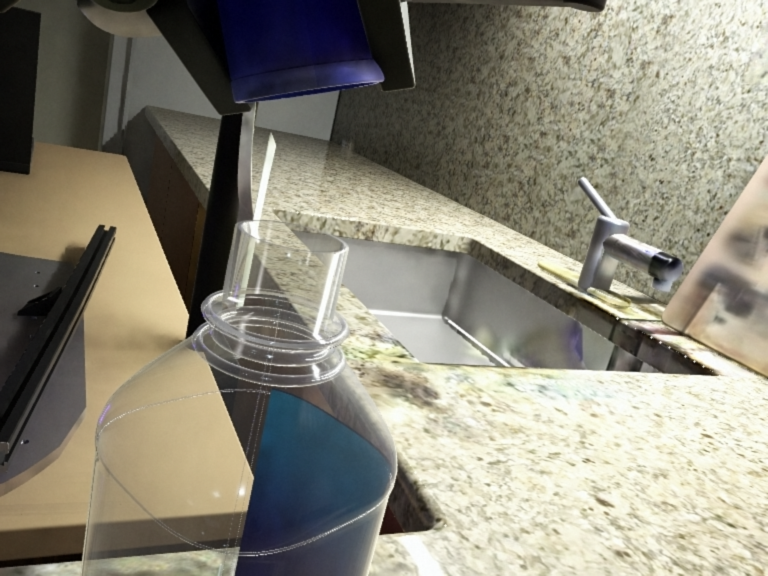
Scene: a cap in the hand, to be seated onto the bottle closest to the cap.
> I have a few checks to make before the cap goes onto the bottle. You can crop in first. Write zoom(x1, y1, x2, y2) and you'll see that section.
zoom(110, 0, 480, 370)
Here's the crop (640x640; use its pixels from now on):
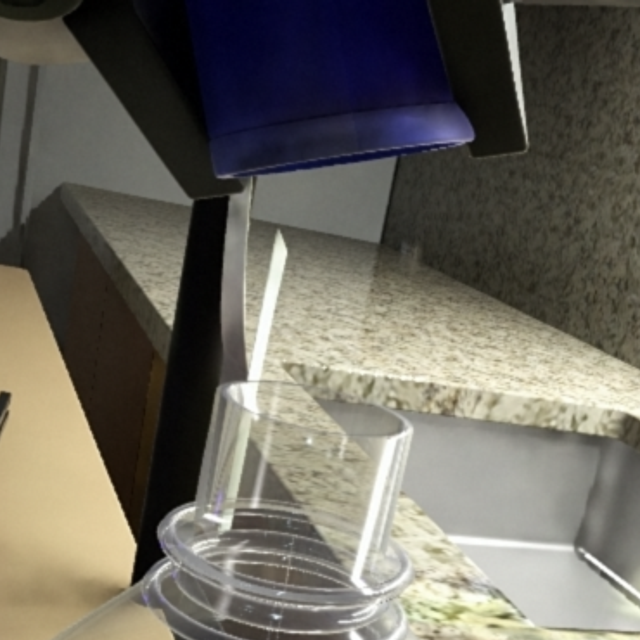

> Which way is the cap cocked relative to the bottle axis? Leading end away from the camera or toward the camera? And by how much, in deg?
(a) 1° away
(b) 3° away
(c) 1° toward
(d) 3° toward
d

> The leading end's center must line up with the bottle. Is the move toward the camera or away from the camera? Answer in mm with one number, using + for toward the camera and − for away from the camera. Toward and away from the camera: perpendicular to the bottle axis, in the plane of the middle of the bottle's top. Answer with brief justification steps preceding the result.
Leading end at [346, 159], bottle at [316, 408]
Gap along the axis ≈ 30.6 mm
Pushed straight on, it lands at [299, 408]
Its miss has a component of 3.7 px toward the camera
Scale that way ≈ 1.82 px/mm
Offset = 3.7 / 1.82 = 2.0 mm
=> -2.0

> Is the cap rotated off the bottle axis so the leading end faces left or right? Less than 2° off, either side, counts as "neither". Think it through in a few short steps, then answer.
Leading end at [346, 159]
10 mm back along its center line: [331, 70]
If it were straight, that would be at [363, 72]
The difference has a component of 31.3 px left
At about 8.79 px/mm, that's 31.3 / 8.79 = 3.6 mm
Its upper end leans asin(3.6 / 10) = 21° that way, so its leading end points right
=> Right
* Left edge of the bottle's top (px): [215, 388]
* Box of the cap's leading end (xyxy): [215, 139, 474, 179]
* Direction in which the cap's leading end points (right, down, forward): [0.14, 0.96, 0.26]
